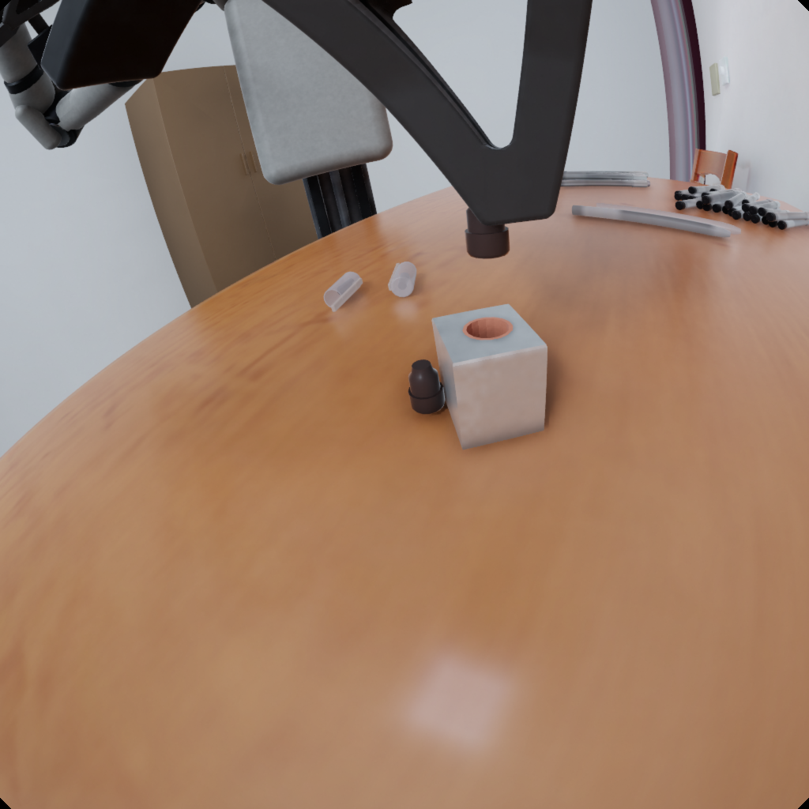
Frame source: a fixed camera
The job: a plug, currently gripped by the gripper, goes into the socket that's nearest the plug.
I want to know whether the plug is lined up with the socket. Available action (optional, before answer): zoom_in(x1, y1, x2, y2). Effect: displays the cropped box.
zoom_in(400, 190, 560, 350)
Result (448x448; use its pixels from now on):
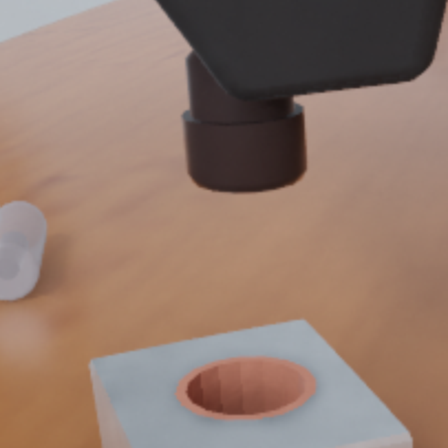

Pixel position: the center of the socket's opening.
(245, 386)

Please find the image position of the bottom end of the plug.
(248, 182)

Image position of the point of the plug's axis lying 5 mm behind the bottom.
(243, 119)

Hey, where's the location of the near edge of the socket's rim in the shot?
(247, 415)

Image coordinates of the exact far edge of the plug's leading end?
(246, 166)

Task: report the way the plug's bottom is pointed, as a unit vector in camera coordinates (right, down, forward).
[0.16, 0.79, 0.59]

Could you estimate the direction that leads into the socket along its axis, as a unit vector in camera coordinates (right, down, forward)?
[0.18, 0.79, 0.59]

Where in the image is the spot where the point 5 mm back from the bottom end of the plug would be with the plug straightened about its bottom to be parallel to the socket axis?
(242, 119)

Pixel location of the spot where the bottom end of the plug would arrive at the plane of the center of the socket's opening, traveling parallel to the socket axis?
(265, 374)

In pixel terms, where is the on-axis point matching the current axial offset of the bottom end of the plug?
(227, 191)

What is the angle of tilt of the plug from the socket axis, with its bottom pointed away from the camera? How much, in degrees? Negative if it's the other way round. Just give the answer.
0

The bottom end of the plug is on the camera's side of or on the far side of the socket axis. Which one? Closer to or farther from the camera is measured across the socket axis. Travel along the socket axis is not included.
far side

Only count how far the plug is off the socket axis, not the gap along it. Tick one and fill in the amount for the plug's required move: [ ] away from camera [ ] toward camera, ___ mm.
Toward camera, 1.9 mm

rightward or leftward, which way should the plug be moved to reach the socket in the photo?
leftward

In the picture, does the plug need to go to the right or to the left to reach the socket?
It needs to go to the left.
